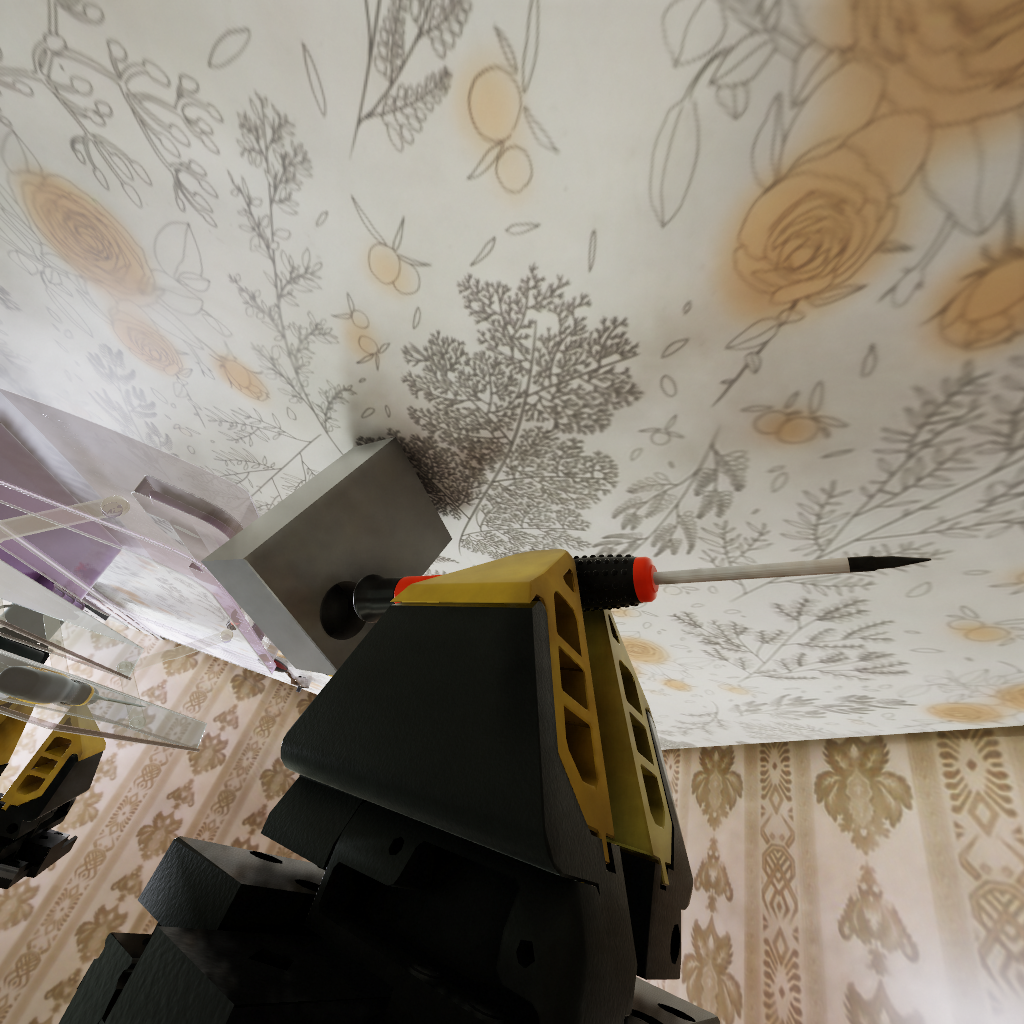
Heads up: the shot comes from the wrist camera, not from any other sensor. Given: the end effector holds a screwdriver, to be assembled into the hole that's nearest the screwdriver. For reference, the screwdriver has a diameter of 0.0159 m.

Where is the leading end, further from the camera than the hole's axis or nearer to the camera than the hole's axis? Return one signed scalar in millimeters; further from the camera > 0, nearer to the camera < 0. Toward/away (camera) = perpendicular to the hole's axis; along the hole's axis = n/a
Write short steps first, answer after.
Leading end at (369, 598), hole at (345, 610)
Gap along the axis ≈ 8.4 mm
Pushed straight in, it lands at (353, 598)
Its miss has a component of 6.5 px further from the camera
Scale that way ≈ 2.46 px/mm
Offset = 6.5 / 2.46 = 2.6 mm
Answer: 2.6
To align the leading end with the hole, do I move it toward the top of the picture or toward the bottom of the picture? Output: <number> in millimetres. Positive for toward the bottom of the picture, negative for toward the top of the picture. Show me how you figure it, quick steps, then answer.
Leading end at (369, 598), hole at (345, 610)
Gap along the axis ≈ 8.4 mm
Pushed straight in, it lands at (353, 598)
Its miss has a component of 12.3 px toward the top of the picture
Scale that way ≈ 3.01 px/mm
Offset = 12.3 / 3.01 = 4.1 mm
Answer: 4.1
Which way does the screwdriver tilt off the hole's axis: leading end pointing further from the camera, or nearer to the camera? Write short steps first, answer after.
If it were straight, the screwdriver would be seen about 39° from end-on
It's seen about 42° from end-on
Its rear end leans 42 - 39 = 3° further from the camera, so its leading end points nearer to the camera
Answer: nearer
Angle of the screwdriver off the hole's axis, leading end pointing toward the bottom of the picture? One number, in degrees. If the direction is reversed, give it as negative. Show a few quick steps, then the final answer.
Leading end at (369, 598)
50 mm back along its center line: (494, 589)
If it were straight, that would be at (489, 602)
The difference has a component of 12.7 px toward the top of the picture
At about 3.65 px/mm, that's 12.7 / 3.65 = 3.5 mm
Its rear end leans asin(3.5 / 50) = 4° that way, so its leading end points toward the bottom of the picture
Answer: 4
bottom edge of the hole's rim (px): (342, 640)
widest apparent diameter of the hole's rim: 60 px
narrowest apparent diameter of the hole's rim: 48 px
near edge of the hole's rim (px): (319, 609)
